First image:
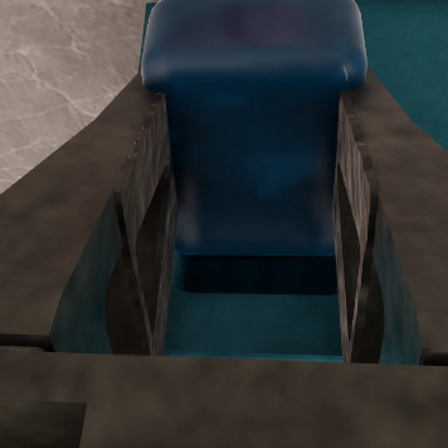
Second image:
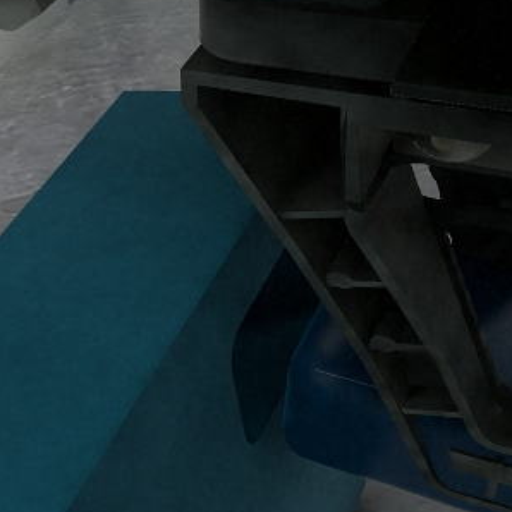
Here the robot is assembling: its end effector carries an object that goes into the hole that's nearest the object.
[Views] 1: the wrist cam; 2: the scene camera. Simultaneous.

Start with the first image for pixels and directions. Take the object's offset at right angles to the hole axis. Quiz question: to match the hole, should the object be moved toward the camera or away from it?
Toward it
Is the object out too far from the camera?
Yes
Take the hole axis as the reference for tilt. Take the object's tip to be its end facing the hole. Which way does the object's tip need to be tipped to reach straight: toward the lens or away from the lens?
Away from the lens, by 11°.
